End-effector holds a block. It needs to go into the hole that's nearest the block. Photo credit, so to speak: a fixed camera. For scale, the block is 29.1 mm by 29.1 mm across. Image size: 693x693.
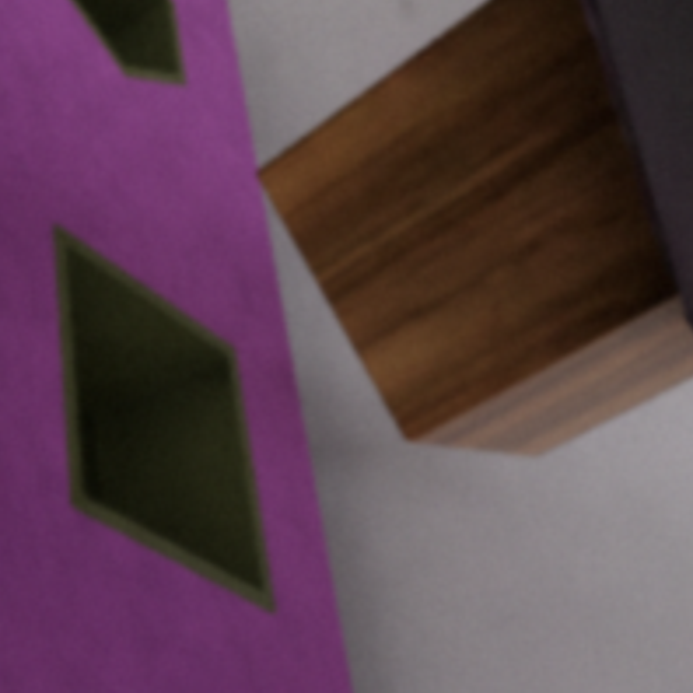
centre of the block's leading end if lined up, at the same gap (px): (395, 320)
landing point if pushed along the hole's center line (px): (165, 415)
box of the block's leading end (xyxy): [251, 171, 535, 459]

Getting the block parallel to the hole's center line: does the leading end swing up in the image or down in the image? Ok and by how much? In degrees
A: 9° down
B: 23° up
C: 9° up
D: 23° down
C

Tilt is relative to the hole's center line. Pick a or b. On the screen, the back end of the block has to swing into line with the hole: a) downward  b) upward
a

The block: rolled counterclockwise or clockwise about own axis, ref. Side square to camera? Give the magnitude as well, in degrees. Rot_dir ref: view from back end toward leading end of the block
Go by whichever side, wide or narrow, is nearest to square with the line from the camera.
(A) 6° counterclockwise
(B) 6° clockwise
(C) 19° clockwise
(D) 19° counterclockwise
C

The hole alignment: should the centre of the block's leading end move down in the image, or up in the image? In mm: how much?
0.1 mm down
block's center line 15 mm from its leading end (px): (540, 230)

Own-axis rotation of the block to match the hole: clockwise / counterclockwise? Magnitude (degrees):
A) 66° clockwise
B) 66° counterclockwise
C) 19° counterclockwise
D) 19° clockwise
D

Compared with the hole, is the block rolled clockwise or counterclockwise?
counterclockwise
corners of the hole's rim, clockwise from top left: (65, 243), (228, 355), (263, 592), (82, 494)
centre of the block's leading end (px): (396, 318)
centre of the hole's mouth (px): (163, 417)
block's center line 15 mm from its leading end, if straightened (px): (553, 253)
